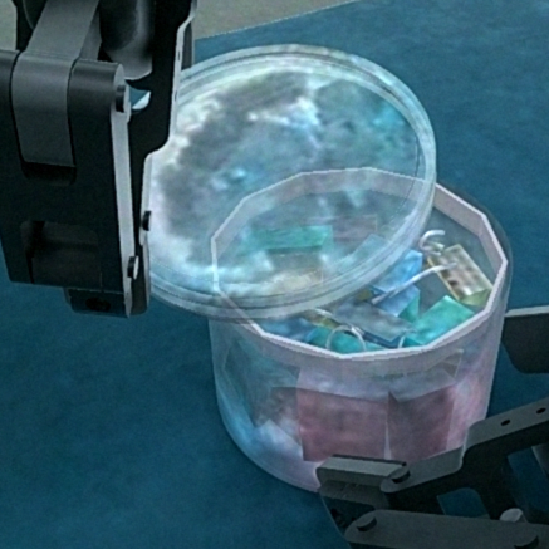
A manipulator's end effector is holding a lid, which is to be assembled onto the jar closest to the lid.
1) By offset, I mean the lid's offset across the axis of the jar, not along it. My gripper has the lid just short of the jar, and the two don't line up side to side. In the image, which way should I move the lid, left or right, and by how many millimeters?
Right, 26.9 mm
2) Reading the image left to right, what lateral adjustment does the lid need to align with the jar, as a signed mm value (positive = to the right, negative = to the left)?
+26.9 mm
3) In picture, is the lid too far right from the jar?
No
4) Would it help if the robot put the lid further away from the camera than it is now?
No
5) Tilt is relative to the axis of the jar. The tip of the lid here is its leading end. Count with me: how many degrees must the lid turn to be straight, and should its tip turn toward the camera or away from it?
13 degrees, toward the camera.
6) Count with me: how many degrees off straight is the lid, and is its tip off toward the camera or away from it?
13 degrees, away from the camera.
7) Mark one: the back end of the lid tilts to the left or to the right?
left
